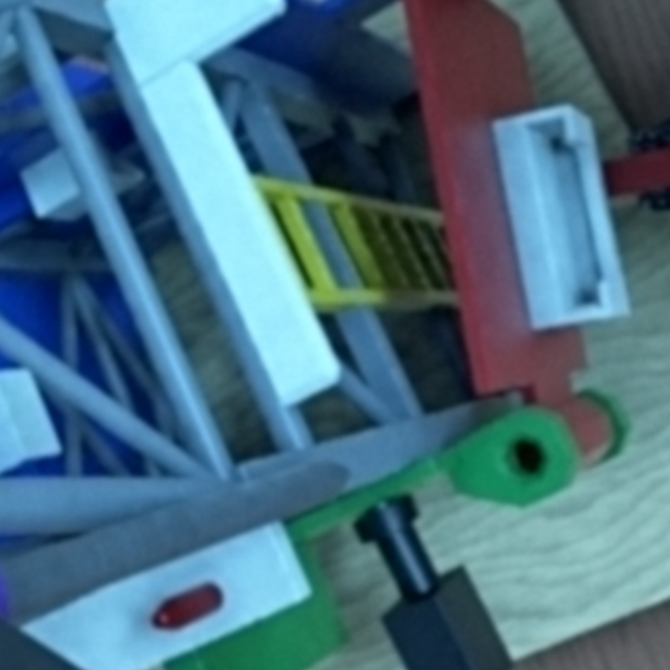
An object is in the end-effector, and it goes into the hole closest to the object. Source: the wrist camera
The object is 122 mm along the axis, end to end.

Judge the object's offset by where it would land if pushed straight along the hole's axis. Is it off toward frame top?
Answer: Yes

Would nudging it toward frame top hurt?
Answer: Yes

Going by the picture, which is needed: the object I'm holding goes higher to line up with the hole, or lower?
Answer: lower

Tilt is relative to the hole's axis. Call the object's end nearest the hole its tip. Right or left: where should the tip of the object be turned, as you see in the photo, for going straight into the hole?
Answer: left

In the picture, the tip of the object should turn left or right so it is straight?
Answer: left

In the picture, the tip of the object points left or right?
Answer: right

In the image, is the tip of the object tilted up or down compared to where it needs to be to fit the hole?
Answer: up

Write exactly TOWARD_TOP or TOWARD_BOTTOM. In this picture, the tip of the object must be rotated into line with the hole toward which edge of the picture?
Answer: TOWARD_BOTTOM

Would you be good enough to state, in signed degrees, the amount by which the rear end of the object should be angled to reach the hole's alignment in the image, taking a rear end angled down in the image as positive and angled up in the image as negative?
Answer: -3°

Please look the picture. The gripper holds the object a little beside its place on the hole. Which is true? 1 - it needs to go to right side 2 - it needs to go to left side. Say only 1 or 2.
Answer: 1

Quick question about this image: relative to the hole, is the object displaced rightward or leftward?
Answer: It's displaced leftward.

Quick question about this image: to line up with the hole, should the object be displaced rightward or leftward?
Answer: It should be displaced rightward.
